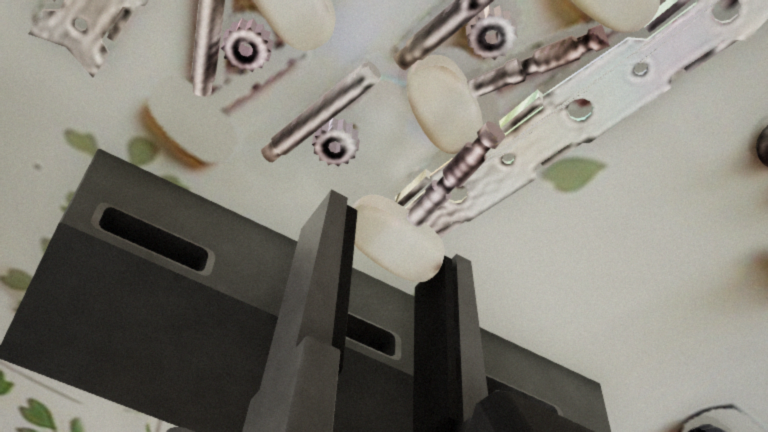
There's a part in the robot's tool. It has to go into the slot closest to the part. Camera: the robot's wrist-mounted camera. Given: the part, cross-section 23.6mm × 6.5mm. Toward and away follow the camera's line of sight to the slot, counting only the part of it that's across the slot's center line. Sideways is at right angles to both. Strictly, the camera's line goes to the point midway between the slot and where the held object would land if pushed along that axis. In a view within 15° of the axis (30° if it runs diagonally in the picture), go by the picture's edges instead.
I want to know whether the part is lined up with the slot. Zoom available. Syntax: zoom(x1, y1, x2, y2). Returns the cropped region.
zoom(210, 80, 550, 420)
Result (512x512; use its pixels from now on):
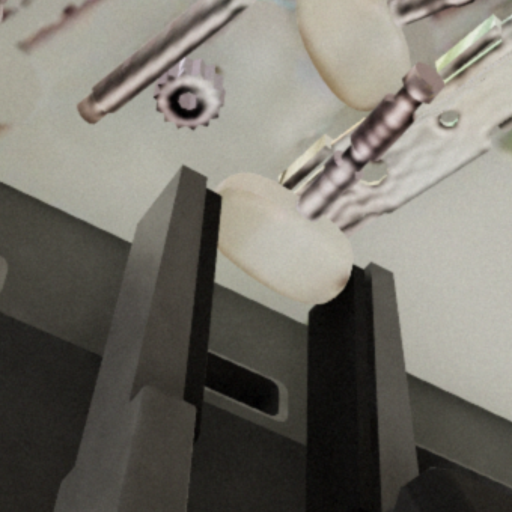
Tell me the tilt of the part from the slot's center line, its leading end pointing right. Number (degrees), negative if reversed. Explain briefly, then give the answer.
Leading end at (253, 268)
30 mm back along its center line: (374, 133)
If it were straight, that would be at (365, 126)
The difference has a component of 11.2 px right
At about 7.32 px/mm, that's 11.2 / 7.32 = 1.5 mm
Its rear end leans asin(1.5 / 30) = 3° that way, so its leading end points left
So: -3
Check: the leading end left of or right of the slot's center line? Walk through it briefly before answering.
Leading end at (253, 268), slot at (212, 371)
Gap along the axis ≈ 22.3 mm
Pushed straight in, it lands at (180, 359)
Its miss has a component of 32.6 px left
Scale that way ≈ 6.3 px/mm
Offset = 32.6 / 6.3 = 5.2 mm
So: Left
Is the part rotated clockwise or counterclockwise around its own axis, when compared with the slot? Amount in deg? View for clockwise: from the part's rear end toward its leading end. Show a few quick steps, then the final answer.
Across its leading end, its midline runs from (206, 235) to (299, 300)
Matched to the slot, that would run from (204, 242) to (300, 293)
So it's rolled about 12° clockwise
So: 12° clockwise
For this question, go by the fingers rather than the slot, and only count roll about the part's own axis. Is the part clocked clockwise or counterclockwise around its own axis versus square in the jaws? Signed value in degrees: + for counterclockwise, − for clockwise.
-12
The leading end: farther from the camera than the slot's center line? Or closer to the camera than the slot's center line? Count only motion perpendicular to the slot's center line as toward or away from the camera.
Closer
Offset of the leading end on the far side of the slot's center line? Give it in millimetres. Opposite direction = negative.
-2.7
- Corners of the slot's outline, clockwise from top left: (146, 323), (279, 383), (278, 419), (141, 358)
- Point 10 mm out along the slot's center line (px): (244, 332)
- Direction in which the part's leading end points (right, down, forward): [-0.56, 0.64, 0.53]
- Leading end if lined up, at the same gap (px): (286, 281)
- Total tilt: 3°
